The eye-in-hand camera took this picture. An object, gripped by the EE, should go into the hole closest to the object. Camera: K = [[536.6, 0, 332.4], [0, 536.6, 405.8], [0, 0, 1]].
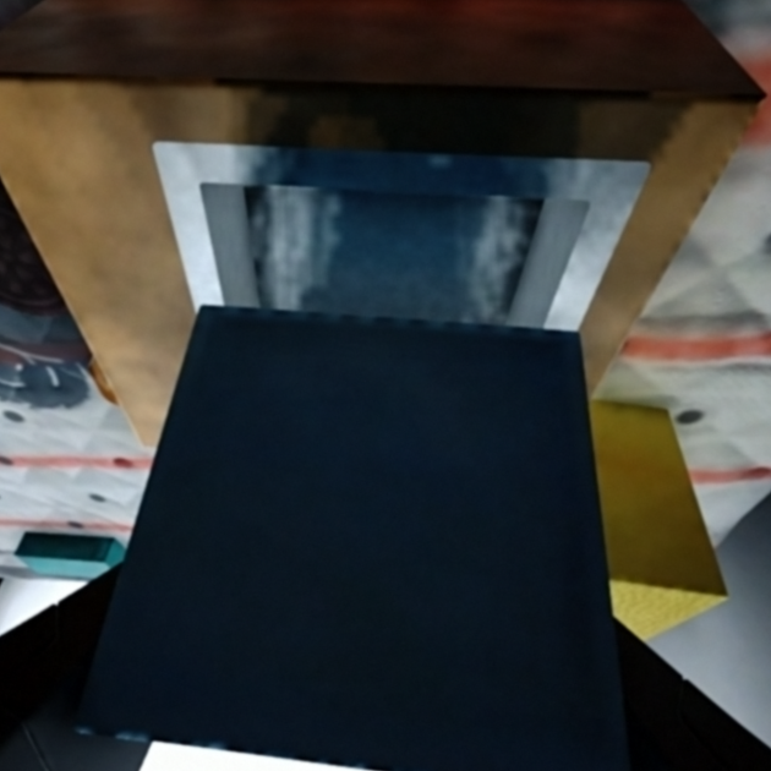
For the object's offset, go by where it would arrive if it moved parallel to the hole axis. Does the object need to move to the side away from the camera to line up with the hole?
No
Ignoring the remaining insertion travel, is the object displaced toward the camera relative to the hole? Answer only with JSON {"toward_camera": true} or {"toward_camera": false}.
{"toward_camera": false}
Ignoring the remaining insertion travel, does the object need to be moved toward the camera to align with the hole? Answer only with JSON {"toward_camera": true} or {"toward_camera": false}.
{"toward_camera": true}
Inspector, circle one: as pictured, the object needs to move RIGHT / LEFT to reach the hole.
Left
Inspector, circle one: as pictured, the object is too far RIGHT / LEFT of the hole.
Right
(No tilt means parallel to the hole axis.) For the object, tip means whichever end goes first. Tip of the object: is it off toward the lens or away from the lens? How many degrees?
Toward the lens, 9.8°
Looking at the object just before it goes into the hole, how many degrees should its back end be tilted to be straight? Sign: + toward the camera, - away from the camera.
+9.8°
